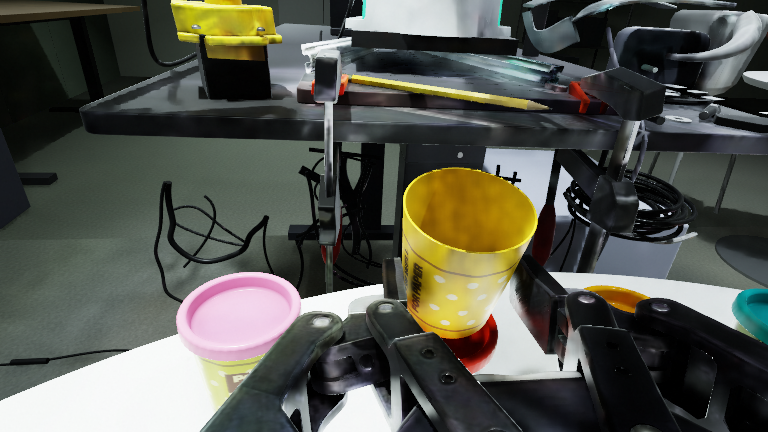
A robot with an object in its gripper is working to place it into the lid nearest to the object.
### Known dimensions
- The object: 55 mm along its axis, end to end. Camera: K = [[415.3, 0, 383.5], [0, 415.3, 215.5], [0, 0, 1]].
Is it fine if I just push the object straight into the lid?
No. Tilt the object's tail end 3° left and 13° away from the camera, pivoting on its leading end. Shift the object 0.21 cm left and 0.66 cm toward the camera. Then guide it straight in.
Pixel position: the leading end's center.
(445, 302)
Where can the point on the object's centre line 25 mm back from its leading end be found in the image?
(455, 264)
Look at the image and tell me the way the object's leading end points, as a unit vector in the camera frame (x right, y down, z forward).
[-0.06, 0.75, 0.66]
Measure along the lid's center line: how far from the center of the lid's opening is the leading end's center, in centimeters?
0.45 cm
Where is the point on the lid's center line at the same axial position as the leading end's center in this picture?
(439, 311)
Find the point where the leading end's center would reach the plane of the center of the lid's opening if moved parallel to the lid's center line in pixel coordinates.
(444, 311)
